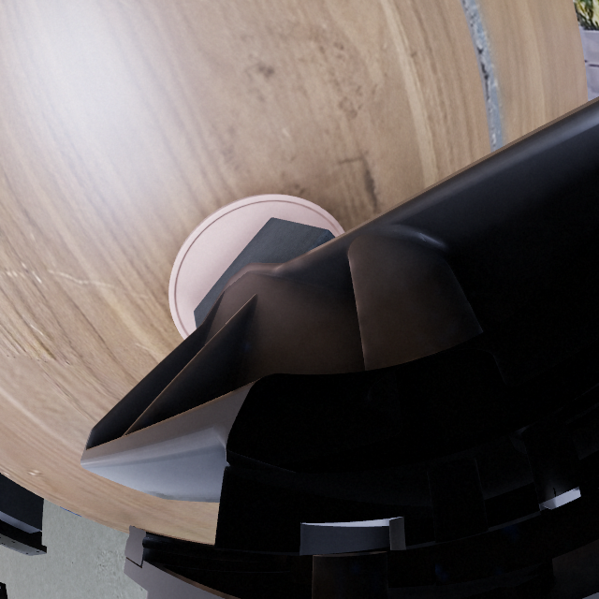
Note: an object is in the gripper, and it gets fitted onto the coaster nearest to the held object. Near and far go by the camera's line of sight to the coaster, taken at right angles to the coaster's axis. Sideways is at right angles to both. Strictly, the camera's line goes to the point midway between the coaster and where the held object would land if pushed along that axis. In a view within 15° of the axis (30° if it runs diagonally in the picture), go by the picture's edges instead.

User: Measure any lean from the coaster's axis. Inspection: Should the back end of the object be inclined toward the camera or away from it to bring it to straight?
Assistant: The back end should be inclined 9.1° away from the camera.
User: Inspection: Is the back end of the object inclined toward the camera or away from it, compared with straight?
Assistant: The back end is inclined 9.1° toward the camera.
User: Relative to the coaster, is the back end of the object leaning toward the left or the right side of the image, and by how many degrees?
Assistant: Toward the right side, 4.9 degrees
